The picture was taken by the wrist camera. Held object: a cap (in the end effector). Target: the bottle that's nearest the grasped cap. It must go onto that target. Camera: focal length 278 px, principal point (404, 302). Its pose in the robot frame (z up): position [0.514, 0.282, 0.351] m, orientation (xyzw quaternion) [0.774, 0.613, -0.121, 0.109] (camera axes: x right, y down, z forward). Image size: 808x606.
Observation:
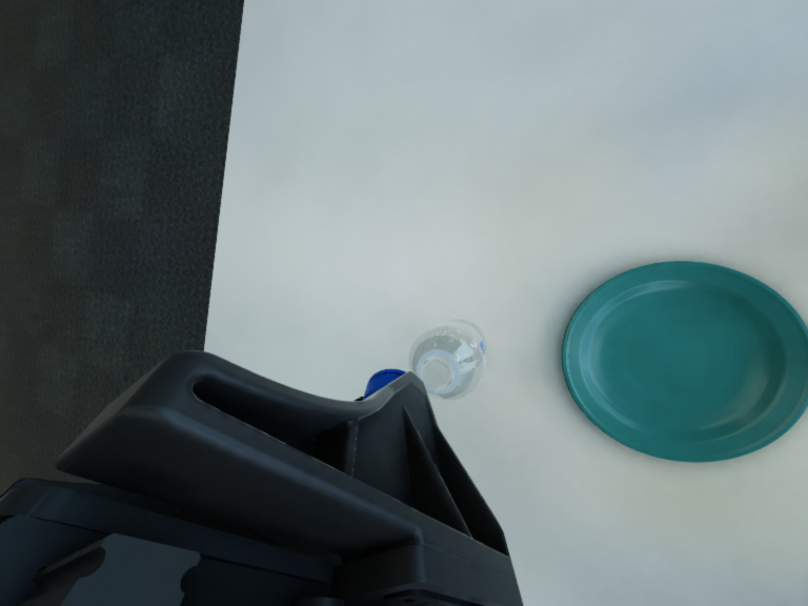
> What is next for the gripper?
Tilt the cap's rear end 10° left and 24° up in the image, pivoting on its leading end. Shift the cap 12.7 mm right and 2.7 mm down in the image. Then guide it straight on.

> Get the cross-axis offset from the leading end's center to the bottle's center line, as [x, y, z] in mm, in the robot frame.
[5.5, 11.8, 0.0]

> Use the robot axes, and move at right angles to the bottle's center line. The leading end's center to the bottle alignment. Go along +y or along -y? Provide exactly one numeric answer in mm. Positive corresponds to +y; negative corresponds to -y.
+11.8

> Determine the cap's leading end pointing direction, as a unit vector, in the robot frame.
[-0.44, -0.08, -0.89]

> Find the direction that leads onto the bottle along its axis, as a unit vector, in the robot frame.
[0.00, 0.00, -1.00]
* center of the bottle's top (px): (434, 376)
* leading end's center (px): (394, 390)
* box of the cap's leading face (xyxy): [367, 368, 422, 411]
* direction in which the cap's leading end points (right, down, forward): [0.11, -0.43, 0.90]
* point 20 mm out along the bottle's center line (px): (427, 385)
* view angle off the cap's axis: 44°
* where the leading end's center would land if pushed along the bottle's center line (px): (416, 371)
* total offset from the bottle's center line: 13.0 mm
